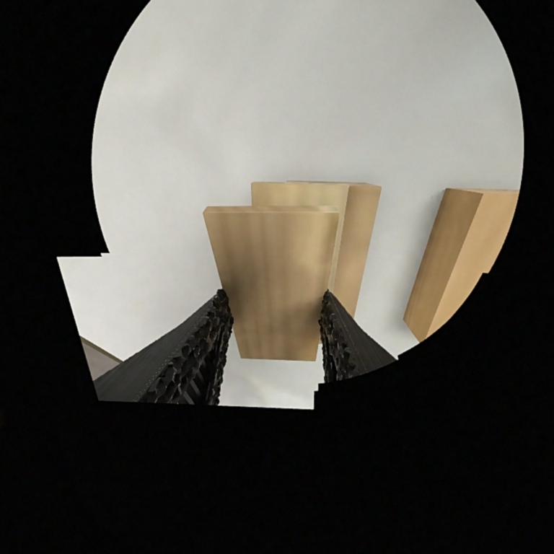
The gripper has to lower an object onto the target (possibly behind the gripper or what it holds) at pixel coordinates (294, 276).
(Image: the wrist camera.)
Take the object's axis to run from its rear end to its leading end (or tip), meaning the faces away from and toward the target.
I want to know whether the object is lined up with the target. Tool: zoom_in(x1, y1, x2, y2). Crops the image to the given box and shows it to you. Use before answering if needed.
zoom_in(70, 160, 410, 500)
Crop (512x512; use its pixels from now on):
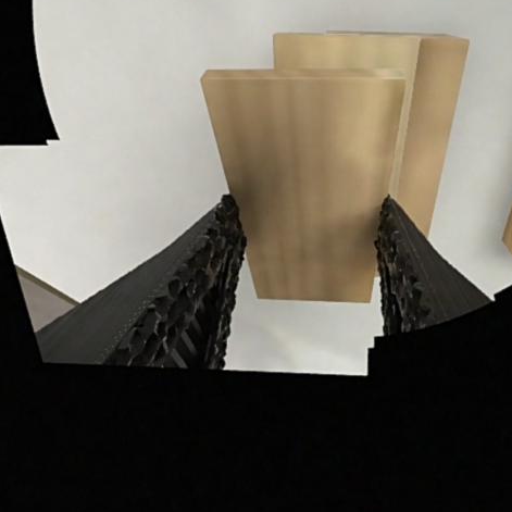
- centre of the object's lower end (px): (310, 209)
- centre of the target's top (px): (337, 175)
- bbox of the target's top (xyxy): [271, 33, 422, 278]
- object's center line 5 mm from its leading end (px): (309, 221)
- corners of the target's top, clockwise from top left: (271, 33), (422, 37), (385, 278), (278, 272)
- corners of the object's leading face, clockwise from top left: (205, 67), (403, 66), (369, 291), (259, 287)
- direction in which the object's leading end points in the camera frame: [0.06, -0.66, 0.75]
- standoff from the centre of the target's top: 20 mm
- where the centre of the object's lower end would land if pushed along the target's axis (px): (313, 182)
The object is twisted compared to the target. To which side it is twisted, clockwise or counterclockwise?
Counterclockwise
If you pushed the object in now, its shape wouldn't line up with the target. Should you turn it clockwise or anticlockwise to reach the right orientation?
Turn it clockwise.
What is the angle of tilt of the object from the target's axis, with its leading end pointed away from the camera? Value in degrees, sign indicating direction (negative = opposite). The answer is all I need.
-15.1
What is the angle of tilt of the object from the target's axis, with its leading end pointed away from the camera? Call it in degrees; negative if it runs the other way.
-15.1
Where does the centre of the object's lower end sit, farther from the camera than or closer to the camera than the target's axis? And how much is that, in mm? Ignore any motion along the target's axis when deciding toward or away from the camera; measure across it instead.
4 mm farther
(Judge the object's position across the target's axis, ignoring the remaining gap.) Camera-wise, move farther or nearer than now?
Nearer
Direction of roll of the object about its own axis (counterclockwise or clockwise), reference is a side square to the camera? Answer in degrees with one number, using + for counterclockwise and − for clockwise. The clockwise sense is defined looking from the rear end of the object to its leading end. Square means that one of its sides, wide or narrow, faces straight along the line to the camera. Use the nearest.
5.3
